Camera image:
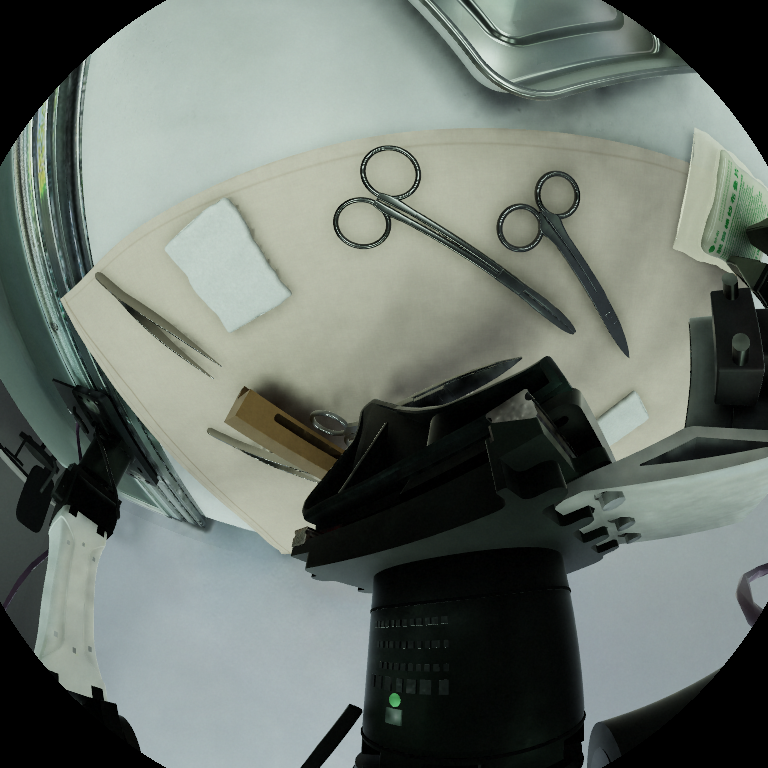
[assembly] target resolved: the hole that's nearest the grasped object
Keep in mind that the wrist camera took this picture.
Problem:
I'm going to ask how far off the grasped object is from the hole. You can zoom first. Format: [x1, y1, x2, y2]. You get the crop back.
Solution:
[160, 200, 620, 660]
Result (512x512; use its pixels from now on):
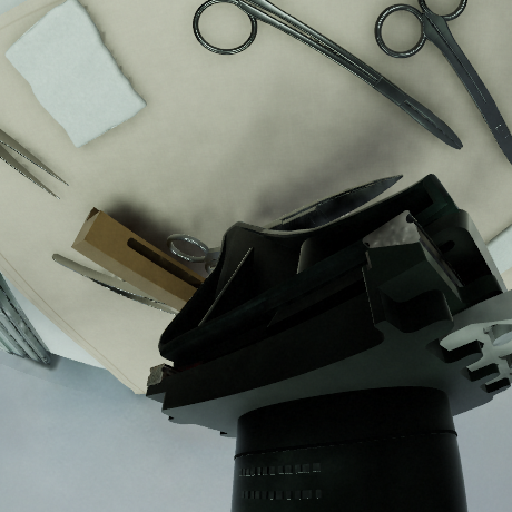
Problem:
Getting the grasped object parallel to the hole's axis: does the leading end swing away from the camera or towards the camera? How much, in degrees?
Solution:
1.4° away
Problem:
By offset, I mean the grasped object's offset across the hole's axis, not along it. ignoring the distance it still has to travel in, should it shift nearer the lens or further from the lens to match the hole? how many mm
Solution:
nearer the lens, 17.2 mm
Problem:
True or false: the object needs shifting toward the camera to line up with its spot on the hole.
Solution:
True
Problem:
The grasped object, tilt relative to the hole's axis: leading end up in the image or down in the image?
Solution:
down
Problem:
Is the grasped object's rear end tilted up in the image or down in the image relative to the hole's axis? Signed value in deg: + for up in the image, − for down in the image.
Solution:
7.6
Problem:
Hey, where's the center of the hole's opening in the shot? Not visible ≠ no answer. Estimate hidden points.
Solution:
(167, 265)
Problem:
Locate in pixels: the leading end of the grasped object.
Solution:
(195, 265)
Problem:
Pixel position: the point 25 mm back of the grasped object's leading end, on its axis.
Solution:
(218, 256)
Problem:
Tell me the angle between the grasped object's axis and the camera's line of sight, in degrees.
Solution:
34.3
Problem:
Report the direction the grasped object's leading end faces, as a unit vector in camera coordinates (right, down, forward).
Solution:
[-0.64, 0.35, 0.68]
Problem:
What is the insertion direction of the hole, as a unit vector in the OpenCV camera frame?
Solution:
[-0.65, 0.22, 0.73]
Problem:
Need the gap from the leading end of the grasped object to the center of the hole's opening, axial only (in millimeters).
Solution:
5.7
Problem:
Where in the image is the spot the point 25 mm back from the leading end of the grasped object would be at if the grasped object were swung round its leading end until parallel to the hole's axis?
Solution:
(218, 262)
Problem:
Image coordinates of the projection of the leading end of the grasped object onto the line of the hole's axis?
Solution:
(171, 264)
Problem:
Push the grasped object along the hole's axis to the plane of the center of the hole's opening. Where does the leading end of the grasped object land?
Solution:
(191, 266)
